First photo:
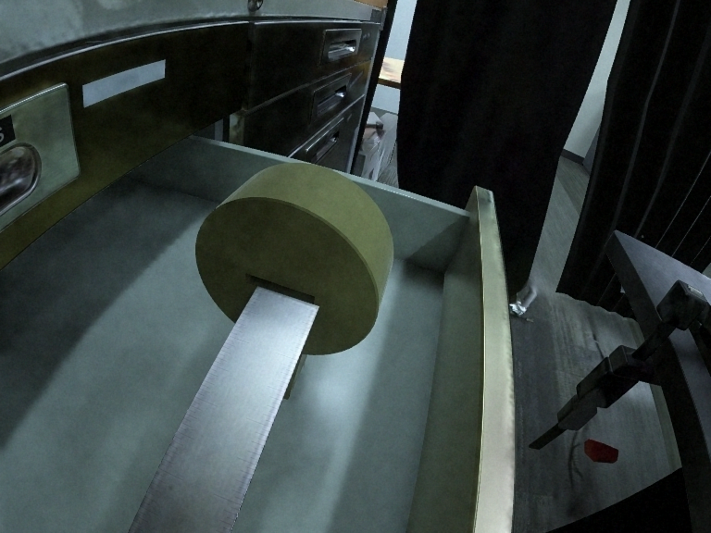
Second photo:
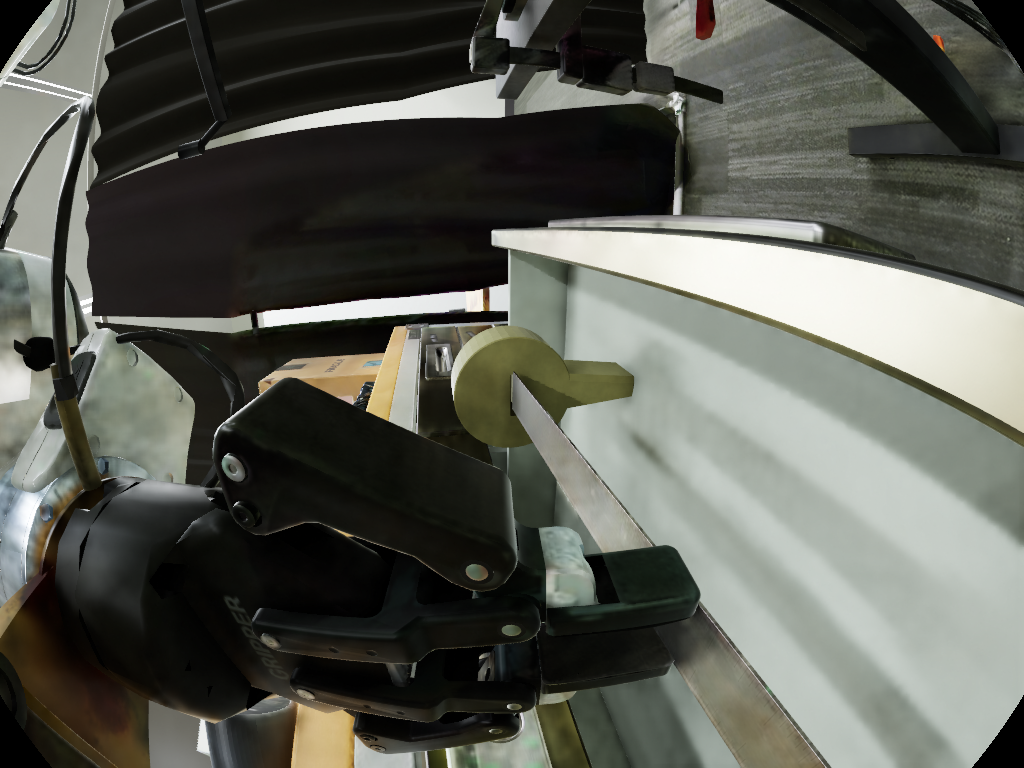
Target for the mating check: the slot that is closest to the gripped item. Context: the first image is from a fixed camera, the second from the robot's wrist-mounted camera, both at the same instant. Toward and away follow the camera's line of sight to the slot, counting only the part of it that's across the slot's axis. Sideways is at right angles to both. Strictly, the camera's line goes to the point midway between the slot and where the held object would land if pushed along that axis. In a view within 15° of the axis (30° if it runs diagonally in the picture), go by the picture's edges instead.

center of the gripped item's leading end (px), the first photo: (288, 296)
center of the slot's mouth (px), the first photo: (279, 289)
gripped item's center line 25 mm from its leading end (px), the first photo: (262, 347)
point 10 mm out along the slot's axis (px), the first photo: (268, 306)
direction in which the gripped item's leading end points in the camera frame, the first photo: [0.22, -0.63, 0.74]
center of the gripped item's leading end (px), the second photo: (513, 390)
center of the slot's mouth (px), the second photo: (514, 395)
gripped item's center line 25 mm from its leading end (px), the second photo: (523, 404)
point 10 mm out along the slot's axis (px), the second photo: (517, 401)
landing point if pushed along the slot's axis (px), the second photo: (512, 388)
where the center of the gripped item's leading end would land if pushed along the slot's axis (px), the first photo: (291, 291)
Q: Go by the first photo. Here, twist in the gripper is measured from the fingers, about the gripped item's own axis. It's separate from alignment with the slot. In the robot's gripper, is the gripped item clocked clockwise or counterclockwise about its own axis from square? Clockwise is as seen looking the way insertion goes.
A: clockwise
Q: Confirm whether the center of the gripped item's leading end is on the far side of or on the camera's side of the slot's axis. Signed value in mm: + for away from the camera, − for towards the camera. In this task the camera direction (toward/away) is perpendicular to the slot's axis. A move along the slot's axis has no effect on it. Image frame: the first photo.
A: -2.9
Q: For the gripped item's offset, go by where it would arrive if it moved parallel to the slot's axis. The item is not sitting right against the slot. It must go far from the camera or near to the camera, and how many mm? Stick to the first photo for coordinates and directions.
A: Far from the camera, by 2.9 mm.
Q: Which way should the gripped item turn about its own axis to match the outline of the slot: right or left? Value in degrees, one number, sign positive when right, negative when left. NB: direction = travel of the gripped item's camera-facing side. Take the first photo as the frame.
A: -2
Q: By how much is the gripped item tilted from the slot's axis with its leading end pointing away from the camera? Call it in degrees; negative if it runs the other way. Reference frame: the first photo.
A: -2
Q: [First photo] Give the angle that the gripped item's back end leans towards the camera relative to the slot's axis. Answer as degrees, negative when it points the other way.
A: -2
